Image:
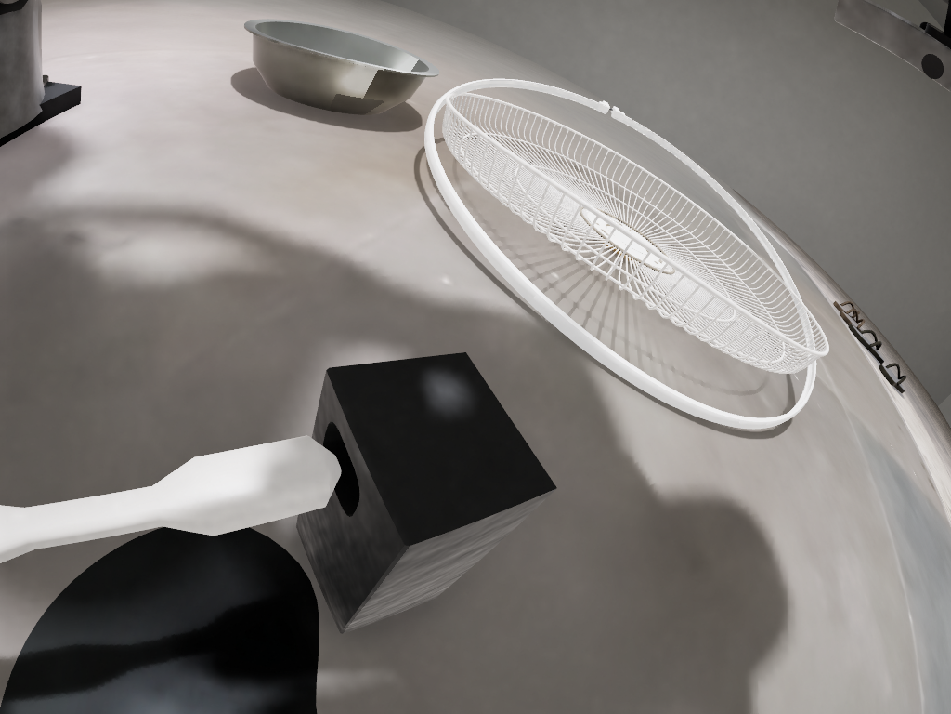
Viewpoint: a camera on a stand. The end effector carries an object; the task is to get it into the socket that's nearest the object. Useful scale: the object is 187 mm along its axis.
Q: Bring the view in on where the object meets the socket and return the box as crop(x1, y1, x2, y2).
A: crop(70, 290, 380, 600)
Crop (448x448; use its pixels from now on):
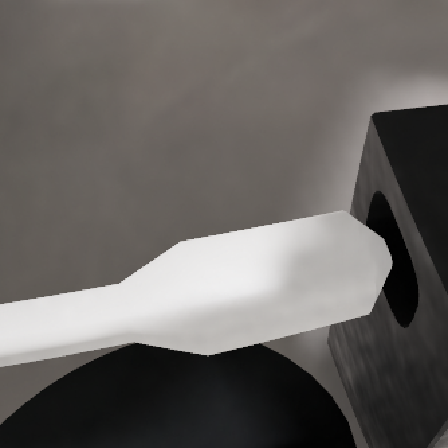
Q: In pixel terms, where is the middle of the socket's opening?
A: (389, 260)
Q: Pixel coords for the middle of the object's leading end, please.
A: (384, 255)
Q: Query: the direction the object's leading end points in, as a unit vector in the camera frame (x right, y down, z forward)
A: [0.75, -0.11, 0.65]
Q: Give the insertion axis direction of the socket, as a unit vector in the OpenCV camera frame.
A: [0.79, -0.10, 0.61]
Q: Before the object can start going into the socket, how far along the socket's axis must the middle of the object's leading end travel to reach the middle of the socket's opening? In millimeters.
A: 2 mm
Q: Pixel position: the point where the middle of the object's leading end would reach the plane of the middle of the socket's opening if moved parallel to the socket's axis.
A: (401, 251)
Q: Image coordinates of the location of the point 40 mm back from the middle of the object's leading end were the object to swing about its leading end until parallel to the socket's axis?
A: (60, 314)
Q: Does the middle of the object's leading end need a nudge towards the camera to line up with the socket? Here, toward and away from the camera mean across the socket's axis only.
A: no
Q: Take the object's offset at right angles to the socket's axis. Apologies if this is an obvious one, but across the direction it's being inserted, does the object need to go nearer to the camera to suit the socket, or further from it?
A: further
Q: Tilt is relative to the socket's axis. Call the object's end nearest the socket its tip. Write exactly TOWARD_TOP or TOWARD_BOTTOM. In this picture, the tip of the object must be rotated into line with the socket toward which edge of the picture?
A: TOWARD_BOTTOM
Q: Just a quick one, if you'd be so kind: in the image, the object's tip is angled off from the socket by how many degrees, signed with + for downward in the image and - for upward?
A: -2°
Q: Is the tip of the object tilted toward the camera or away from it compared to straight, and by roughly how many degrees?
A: Away from the camera, 2°
